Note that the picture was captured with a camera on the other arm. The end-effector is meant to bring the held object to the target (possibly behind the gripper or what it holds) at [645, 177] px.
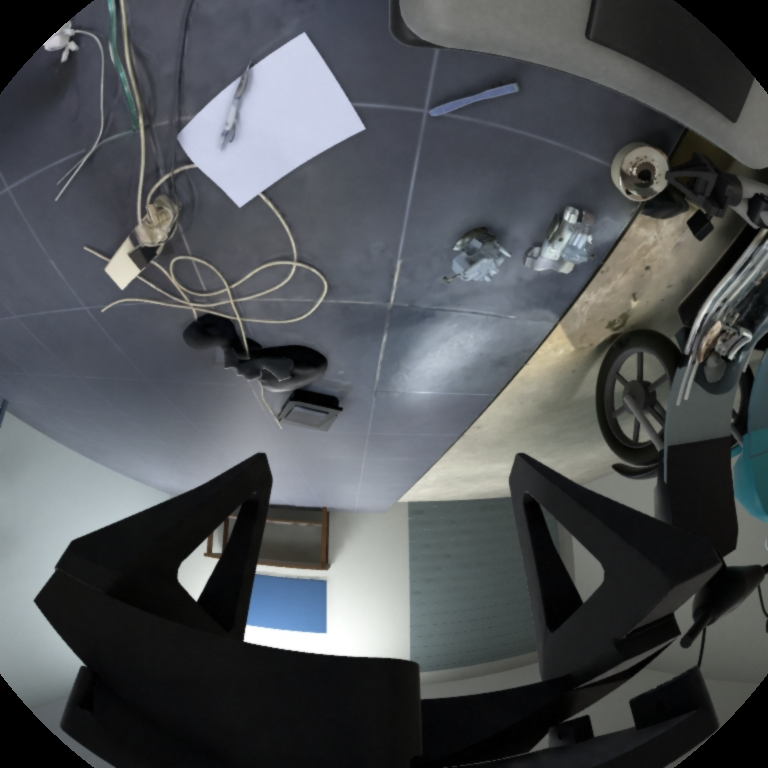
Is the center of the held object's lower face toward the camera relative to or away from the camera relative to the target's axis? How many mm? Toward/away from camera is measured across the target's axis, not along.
Unclear from this view: somewhere between 38.0 mm toward and 28.0 mm toward. I'd look again from closer, or from another side.
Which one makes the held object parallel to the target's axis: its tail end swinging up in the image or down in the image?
Up
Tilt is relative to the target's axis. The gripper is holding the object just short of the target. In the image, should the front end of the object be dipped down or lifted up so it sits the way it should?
down
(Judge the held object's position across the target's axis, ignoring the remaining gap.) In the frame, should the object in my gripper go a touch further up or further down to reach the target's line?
down
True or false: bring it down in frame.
True
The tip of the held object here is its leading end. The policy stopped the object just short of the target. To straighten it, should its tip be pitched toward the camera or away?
Its tip should be pitched toward the camera.
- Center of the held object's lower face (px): x=646, y=171
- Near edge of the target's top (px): x=627, y=161
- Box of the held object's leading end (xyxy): [619, 145, 671, 195]
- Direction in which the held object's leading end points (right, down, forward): [0.18, -0.90, 0.40]
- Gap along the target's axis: 26.3 mm
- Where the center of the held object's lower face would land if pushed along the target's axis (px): x=637, y=163
